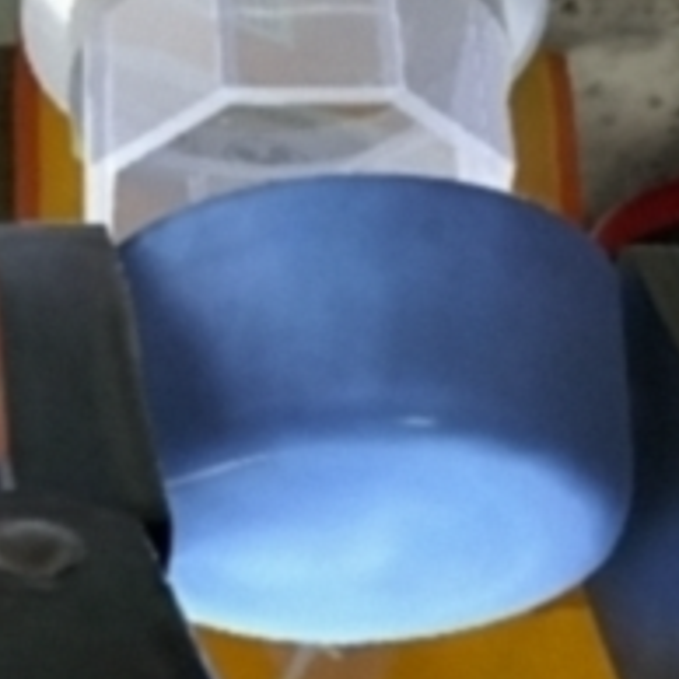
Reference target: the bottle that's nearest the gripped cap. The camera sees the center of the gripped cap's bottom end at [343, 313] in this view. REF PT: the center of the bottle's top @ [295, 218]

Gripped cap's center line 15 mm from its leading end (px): [357, 542]
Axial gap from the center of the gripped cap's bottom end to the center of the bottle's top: 5.8 mm
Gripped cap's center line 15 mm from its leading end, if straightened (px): [361, 530]
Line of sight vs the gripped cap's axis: 60.8°
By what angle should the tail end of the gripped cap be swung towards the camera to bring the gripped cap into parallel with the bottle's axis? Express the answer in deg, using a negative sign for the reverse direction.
5.4
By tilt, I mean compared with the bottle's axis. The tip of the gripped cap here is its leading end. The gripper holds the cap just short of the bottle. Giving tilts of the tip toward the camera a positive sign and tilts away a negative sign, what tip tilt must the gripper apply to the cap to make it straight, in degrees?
-5.4°
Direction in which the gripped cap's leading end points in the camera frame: [0.03, -0.87, 0.50]
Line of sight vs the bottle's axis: 53.5°
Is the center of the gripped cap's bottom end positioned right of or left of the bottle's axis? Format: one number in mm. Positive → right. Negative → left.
2.4
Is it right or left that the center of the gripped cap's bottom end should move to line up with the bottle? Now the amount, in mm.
Left, 2.4 mm
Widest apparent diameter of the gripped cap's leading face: 547 px
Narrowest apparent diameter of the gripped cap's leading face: 263 px
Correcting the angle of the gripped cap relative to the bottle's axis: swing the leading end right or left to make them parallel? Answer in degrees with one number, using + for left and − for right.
0.9
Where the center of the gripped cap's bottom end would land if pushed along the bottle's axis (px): [336, 234]
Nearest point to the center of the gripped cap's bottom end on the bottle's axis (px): [301, 297]
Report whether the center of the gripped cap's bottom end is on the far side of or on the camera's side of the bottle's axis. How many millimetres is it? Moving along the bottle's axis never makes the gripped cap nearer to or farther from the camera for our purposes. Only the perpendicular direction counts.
Far side, 1.9 mm
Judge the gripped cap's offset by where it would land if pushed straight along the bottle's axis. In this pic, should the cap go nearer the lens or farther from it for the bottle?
Nearer
